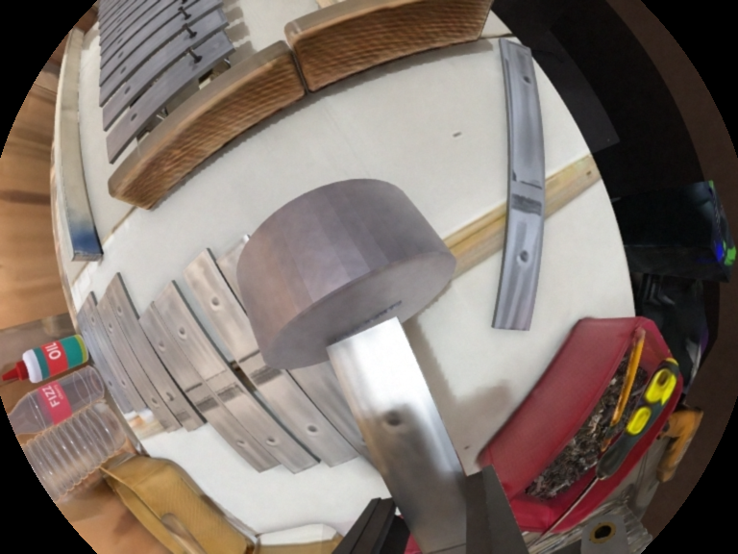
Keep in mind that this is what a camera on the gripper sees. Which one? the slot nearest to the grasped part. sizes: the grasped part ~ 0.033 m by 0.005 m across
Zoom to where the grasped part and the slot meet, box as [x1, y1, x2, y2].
[230, 164, 620, 554]
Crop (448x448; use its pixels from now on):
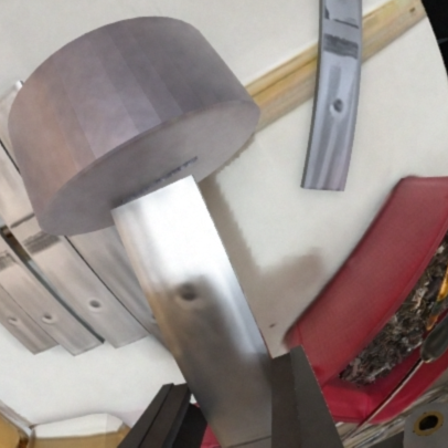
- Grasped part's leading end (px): [151, 193]
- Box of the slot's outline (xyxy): [115, 155, 198, 205]
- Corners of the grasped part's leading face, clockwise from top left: [109, 210], [192, 174], [193, 175], [114, 210]
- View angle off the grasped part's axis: 83 degrees
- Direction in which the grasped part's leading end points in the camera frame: [-0.38, -0.88, 0.29]
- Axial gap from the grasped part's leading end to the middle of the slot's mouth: 3.1 mm
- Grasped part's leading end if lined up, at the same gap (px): [161, 189]
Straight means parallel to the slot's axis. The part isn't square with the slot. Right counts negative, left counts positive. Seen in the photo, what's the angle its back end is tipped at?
6°
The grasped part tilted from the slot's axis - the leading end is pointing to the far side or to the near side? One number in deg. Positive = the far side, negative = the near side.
-6
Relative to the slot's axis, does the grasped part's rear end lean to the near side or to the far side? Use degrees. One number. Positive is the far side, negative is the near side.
6
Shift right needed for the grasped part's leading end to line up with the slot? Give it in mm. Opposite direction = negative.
4.1
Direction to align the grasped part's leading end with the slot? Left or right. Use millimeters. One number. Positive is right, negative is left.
4.1
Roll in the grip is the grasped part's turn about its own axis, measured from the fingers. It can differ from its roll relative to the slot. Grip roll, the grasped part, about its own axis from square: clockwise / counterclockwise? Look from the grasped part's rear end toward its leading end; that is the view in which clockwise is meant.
Clockwise
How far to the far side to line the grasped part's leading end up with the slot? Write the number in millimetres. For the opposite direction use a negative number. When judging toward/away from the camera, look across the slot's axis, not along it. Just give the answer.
1.8
